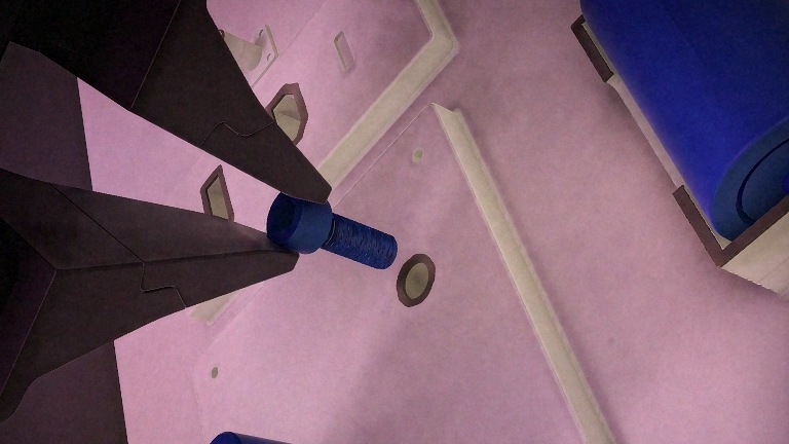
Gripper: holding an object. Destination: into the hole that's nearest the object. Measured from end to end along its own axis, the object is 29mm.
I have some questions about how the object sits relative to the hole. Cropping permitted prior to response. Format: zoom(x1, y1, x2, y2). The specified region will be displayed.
zoom(240, 70, 500, 330)
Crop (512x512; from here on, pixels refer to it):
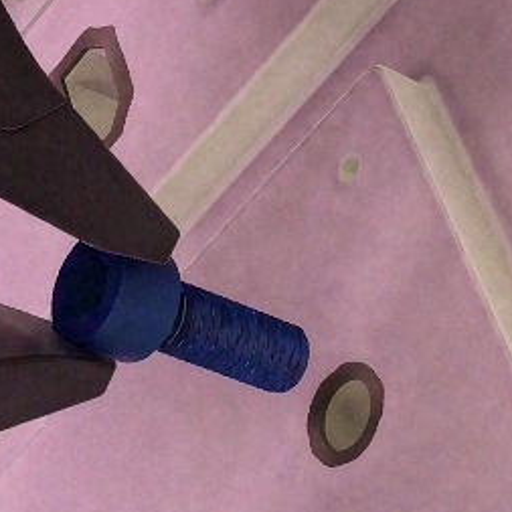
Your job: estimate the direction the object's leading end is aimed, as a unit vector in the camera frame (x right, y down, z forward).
[0.74, 0.28, 0.61]
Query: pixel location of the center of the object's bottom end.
(285, 359)
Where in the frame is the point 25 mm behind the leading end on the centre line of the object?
(110, 298)
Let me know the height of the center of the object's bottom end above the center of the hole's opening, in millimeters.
11.9 mm
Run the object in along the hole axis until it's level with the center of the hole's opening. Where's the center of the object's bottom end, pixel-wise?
(361, 385)
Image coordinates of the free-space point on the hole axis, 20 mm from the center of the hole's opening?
(213, 370)
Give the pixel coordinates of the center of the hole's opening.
(344, 414)
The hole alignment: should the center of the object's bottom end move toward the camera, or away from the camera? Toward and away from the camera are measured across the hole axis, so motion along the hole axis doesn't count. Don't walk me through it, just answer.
Away
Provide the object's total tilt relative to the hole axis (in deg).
0°
